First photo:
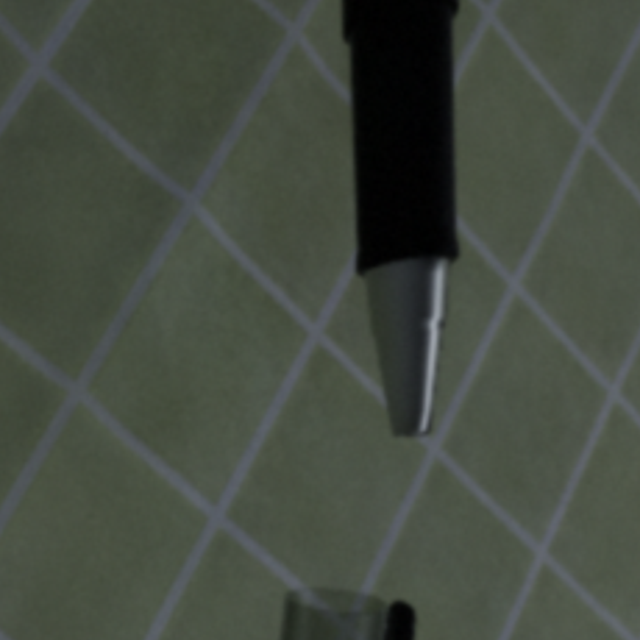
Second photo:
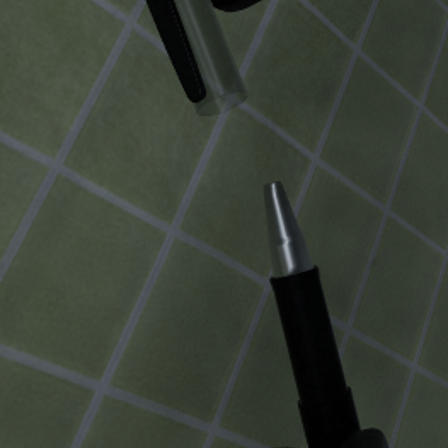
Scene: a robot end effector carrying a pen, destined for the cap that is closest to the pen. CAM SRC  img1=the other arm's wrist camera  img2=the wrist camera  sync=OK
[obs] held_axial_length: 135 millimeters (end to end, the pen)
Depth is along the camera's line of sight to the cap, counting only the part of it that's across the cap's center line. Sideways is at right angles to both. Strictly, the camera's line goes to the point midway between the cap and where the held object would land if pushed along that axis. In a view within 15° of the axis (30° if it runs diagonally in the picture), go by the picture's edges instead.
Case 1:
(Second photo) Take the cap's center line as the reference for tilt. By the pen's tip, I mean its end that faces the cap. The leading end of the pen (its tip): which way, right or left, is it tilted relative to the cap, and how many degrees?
Right, 8°

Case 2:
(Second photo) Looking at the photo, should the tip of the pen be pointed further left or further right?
It should be pointed further left.

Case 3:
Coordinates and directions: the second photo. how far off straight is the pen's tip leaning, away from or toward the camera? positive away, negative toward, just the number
-10°

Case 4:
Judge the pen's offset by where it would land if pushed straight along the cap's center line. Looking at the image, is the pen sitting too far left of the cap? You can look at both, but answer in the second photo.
No

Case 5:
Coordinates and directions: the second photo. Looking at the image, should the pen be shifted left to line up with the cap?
Yes

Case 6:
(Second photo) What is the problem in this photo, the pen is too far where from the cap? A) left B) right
B

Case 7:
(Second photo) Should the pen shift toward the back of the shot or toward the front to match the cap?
Toward the back
